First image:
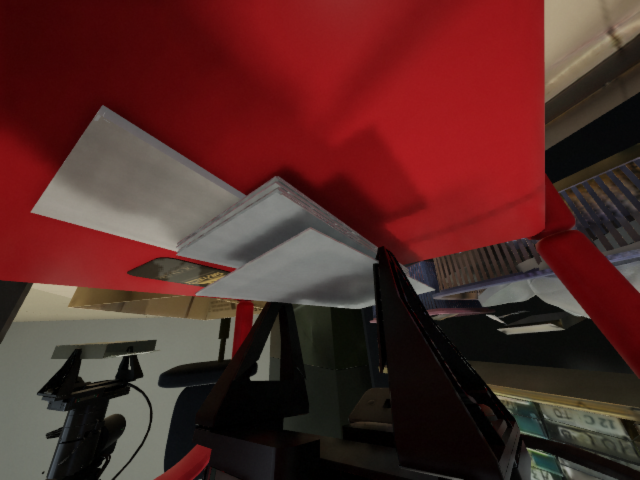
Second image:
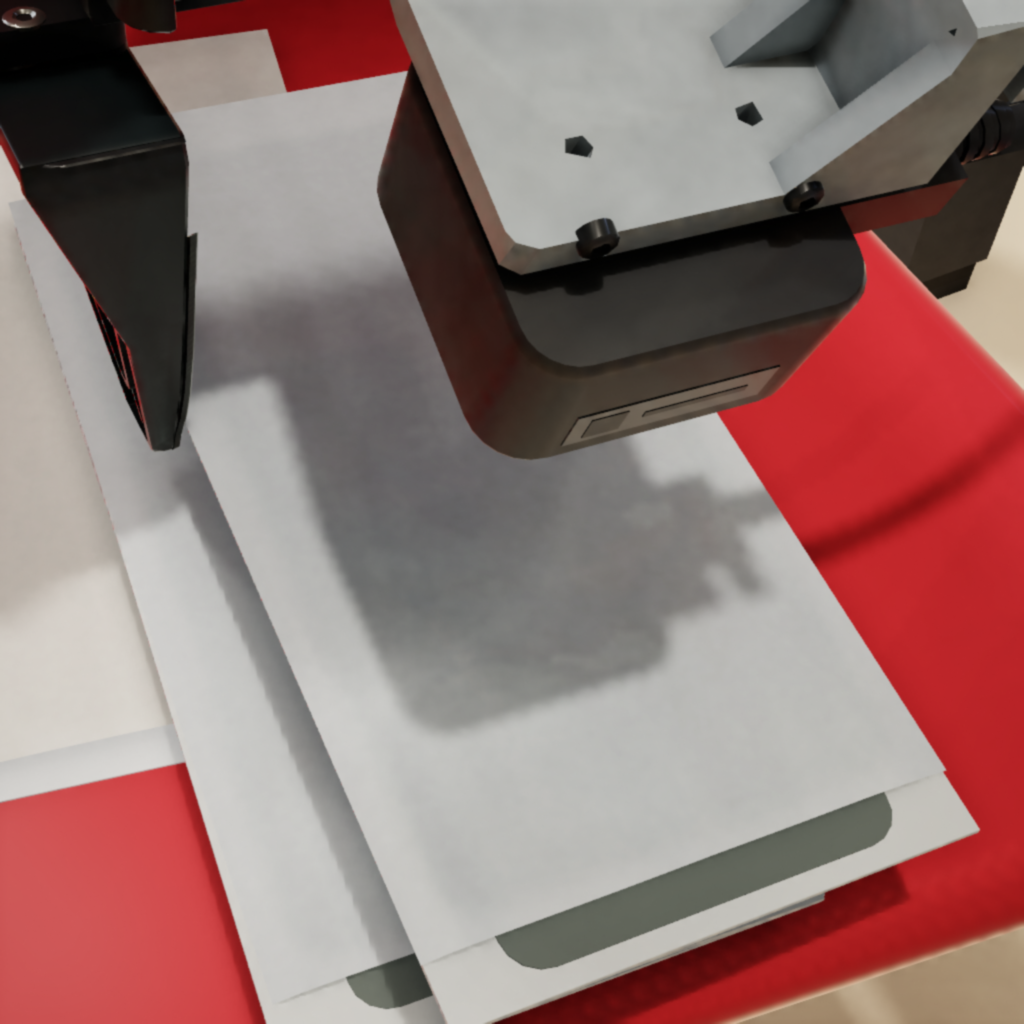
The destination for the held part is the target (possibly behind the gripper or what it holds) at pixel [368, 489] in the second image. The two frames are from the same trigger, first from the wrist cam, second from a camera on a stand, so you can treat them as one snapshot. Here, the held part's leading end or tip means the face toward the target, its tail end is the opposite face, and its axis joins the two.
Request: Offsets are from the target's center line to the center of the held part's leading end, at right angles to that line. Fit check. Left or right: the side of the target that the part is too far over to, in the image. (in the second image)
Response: Right
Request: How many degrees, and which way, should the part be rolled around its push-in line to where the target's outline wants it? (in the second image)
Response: 3° clockwise.
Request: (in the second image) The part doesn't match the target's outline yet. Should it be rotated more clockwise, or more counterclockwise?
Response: It should be rotated more clockwise.
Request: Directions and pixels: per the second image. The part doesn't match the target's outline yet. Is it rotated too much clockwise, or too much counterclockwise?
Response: It's rotated too much counterclockwise.
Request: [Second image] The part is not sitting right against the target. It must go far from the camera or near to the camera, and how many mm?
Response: Far from the camera, by 3.9 mm.
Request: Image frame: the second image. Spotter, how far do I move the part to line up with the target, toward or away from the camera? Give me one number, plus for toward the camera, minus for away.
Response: -3.9 mm
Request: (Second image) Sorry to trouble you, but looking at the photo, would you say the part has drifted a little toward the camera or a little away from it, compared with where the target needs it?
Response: toward
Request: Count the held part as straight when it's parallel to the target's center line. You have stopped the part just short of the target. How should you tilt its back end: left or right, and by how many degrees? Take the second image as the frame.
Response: Left, 4°
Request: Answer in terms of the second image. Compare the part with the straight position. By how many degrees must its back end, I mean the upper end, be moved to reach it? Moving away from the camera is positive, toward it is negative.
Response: -2°
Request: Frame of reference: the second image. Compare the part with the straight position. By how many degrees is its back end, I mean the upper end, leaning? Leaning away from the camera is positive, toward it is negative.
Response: +2°
